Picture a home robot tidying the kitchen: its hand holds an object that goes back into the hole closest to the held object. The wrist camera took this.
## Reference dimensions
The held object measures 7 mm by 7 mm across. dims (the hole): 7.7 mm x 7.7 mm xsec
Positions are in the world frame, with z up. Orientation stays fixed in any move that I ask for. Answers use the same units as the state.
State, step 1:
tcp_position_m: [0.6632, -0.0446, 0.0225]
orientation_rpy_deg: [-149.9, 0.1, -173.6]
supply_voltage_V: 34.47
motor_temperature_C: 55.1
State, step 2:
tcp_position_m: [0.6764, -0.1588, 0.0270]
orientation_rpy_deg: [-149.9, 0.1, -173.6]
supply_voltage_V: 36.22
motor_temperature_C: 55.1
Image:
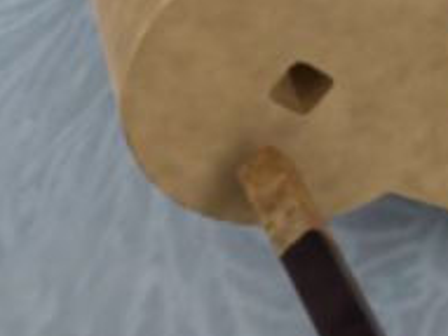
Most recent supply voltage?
36.22 V
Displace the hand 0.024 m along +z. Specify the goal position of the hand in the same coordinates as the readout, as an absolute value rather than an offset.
[0.6764, -0.1588, 0.0510]
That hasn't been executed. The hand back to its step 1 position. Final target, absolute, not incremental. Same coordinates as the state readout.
[0.6632, -0.0446, 0.0225]
